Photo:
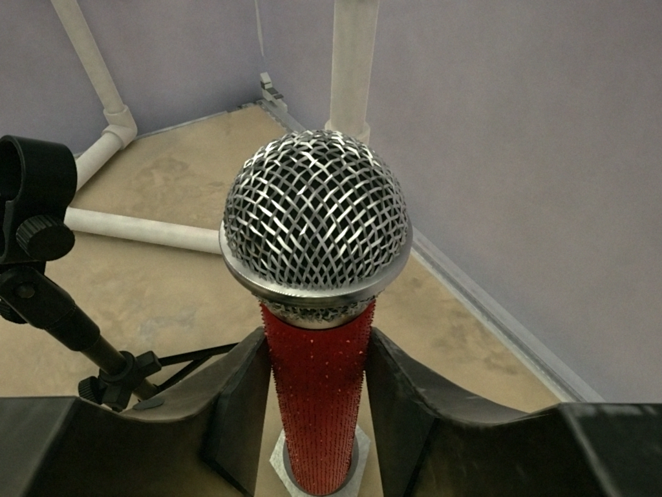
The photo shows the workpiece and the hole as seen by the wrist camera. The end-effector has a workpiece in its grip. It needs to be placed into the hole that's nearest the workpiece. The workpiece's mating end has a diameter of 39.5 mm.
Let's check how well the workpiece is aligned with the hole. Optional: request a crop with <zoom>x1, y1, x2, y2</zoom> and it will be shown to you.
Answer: <zoom>260, 337, 420, 497</zoom>
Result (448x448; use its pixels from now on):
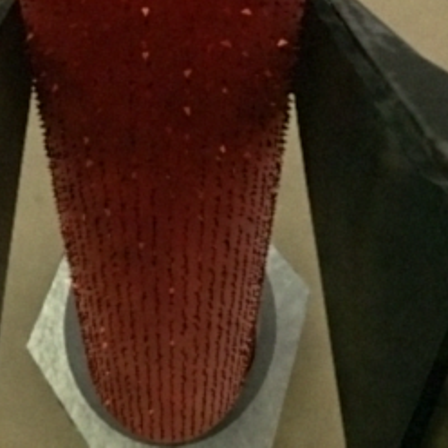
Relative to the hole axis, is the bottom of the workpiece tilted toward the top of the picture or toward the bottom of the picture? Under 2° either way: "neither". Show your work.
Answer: Bottom at (169, 350)
50 mm back along its center line: (168, 273)
If it were straight, that would be at (166, 303)
The difference has a component of 30.0 px toward the top of the picture
At about 5.44 px/mm, that's 30.0 / 5.44 = 5.5 mm
Its back end leans asin(5.5 / 50) = 6° that way, so its bottom points toward the bottom of the picture
So: Down
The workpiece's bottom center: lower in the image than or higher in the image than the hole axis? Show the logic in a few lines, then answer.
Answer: Bottom at (169, 350), hole at (170, 317)
Gap along the axis ≈ 3.3 mm
Pushed straight in, it lands at (169, 353)
Its miss has a component of 35.3 px toward the bottom of the picture
Scale that way ≈ 4.65 px/mm
Offset = 35.3 / 4.65 = 7.6 mm
So: Lower
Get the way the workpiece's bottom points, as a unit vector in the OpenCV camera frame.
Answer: [-0.02, 0.73, 0.69]
